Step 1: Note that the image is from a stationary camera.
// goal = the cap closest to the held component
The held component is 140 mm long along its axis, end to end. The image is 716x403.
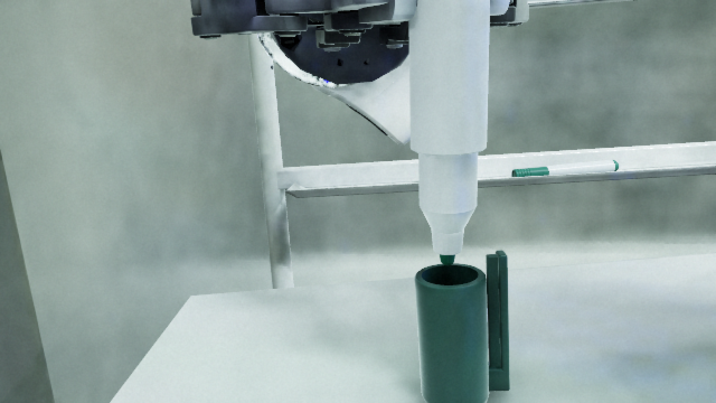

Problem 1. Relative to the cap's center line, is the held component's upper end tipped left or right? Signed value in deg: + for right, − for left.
2

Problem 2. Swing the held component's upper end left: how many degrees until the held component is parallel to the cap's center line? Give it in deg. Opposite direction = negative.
2

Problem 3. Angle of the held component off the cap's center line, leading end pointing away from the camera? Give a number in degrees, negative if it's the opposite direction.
5

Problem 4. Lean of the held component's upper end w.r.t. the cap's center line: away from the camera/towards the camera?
Towards

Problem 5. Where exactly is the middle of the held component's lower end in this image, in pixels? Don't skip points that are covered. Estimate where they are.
x=447, y=264

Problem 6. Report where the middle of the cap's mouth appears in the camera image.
x=449, y=275

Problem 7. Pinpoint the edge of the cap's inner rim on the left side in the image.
x=421, y=275

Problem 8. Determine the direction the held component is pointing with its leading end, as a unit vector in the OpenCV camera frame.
[0.05, 0.95, 0.30]

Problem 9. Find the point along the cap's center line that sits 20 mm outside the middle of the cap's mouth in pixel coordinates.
x=447, y=196

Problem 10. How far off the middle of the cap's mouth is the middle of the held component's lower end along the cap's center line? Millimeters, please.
2.0 mm

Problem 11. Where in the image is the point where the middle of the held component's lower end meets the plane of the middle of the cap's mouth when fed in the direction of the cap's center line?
x=447, y=272

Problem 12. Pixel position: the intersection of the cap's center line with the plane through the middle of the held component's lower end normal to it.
x=449, y=267

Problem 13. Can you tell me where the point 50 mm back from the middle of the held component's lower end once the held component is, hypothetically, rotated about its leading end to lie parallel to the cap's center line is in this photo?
x=440, y=59
